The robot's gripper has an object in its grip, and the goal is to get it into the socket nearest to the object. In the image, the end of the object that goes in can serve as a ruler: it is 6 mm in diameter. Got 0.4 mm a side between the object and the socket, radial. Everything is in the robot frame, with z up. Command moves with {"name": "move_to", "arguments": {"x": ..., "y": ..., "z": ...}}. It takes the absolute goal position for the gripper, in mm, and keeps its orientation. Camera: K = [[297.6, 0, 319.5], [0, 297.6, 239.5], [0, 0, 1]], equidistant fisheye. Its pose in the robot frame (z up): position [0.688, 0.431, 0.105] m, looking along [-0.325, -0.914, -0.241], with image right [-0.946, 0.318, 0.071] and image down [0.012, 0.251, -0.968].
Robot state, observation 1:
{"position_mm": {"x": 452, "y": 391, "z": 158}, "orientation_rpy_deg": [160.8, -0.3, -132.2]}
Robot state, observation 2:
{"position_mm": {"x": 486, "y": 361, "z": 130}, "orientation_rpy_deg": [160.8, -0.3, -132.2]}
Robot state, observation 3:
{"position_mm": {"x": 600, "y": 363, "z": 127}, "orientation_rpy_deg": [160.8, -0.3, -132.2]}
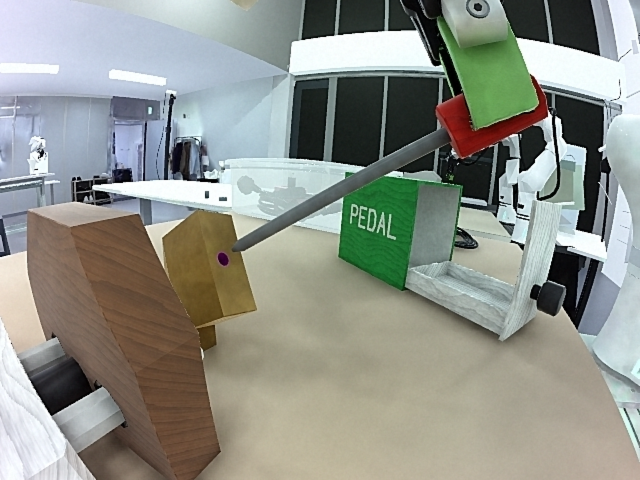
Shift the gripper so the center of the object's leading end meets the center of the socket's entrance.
{"name": "move_to", "arguments": {"x": 605, "y": 362, "z": 122}}
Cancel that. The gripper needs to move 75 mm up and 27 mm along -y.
{"name": "move_to", "arguments": {"x": 600, "y": 336, "z": 202}}
